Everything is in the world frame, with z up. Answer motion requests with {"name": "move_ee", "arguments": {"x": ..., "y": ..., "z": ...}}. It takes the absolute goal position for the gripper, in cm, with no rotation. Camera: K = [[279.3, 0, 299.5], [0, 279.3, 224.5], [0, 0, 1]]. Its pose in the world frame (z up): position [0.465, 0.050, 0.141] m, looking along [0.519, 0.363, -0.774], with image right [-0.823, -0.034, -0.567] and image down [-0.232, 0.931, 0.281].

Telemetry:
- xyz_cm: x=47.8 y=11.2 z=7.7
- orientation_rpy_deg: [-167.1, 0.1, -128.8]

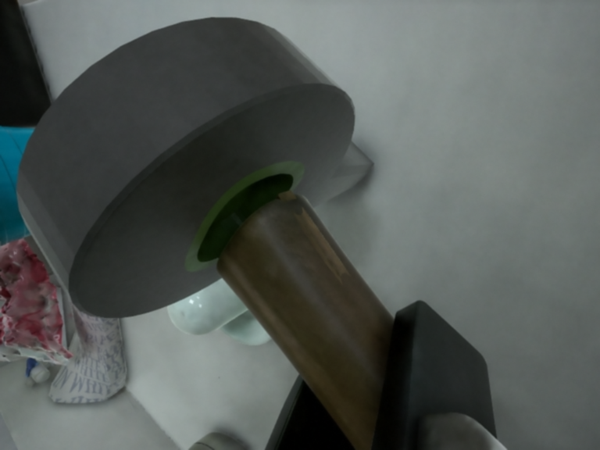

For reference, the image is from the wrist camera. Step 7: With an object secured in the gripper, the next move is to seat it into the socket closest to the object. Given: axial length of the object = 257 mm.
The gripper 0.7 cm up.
{"name": "move_ee", "arguments": {"x": 47.8, "y": 11.2, "z": 8.4}}
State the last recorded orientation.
[-167.1, 0.1, -128.8]
